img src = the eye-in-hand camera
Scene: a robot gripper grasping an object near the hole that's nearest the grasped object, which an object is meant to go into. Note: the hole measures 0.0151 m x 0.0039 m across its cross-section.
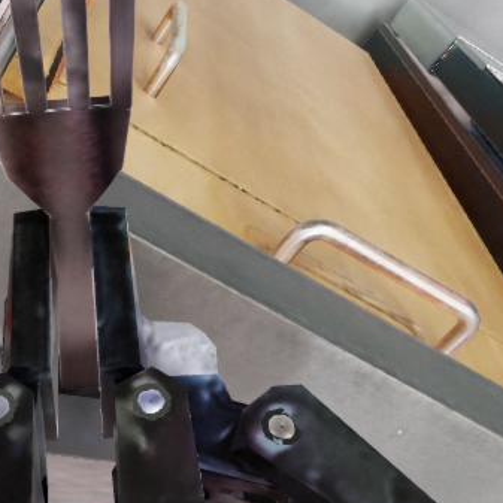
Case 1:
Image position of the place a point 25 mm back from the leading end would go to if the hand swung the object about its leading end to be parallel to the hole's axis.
[87, 342]
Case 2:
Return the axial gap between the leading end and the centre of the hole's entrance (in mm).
4
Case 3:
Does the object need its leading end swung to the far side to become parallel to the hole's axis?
No
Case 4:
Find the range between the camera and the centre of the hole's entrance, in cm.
24.4 cm
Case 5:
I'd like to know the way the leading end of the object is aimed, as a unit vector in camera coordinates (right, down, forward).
[0.01, 0.51, 0.86]
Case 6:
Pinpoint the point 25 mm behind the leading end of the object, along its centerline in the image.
[82, 353]
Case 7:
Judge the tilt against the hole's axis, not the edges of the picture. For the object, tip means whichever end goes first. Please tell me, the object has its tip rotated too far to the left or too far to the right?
Too far to the right.
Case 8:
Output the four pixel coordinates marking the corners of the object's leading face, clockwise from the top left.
[62, 382], [107, 378], [108, 386], [63, 390]
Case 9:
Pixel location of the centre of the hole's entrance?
[78, 389]
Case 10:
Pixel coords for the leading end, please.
[85, 384]
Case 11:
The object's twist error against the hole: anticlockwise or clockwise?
The twist error is anticlockwise.
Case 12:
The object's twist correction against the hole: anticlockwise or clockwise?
The twist correction is clockwise.
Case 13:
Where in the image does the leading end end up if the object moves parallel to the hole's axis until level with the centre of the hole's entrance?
[85, 390]
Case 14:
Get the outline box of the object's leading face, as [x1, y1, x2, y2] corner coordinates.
[62, 378, 108, 390]
